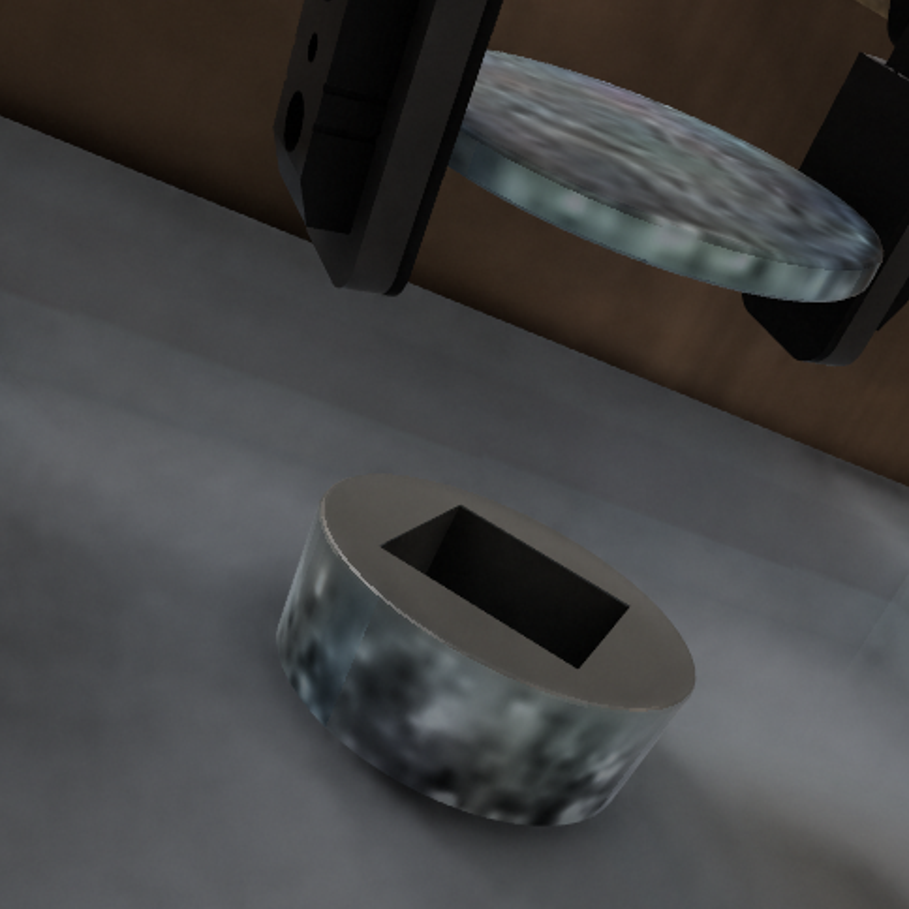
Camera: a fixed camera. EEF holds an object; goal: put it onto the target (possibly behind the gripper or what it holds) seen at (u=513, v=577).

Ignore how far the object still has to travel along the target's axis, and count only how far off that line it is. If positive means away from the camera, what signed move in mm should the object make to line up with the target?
+4.8 mm

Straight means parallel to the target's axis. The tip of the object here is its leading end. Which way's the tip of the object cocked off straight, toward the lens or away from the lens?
Away

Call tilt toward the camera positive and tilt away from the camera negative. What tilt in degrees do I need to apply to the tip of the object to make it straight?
+12°

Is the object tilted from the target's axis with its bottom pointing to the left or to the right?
right

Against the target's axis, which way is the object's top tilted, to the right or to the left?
left
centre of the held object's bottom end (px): [628, 180]
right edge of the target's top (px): [700, 673]
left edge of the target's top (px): [328, 483]
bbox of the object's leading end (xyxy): [384, 77, 867, 305]
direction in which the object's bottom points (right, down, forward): [-0.32, 0.80, 0.51]

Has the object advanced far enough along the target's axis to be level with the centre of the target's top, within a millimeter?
no
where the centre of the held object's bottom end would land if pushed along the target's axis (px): [442, 555]
